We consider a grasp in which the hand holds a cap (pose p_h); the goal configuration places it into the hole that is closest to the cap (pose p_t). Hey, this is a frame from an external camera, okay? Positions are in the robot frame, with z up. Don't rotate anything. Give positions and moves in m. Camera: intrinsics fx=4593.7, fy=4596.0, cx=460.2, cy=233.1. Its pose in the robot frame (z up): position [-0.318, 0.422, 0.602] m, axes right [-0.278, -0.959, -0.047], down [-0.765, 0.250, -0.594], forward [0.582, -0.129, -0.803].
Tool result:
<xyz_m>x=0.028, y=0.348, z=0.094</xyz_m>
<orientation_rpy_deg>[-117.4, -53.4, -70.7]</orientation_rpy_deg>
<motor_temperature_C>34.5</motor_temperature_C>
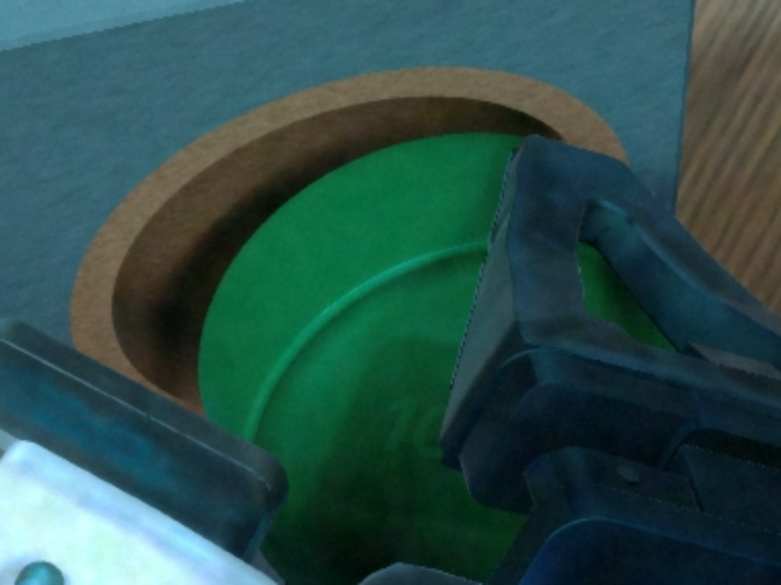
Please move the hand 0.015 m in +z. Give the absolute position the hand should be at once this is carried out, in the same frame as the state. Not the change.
x=0.028, y=0.348, z=0.109

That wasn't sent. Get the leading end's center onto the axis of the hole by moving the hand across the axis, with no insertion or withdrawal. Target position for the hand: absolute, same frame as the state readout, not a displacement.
x=0.028, y=0.356, z=0.099
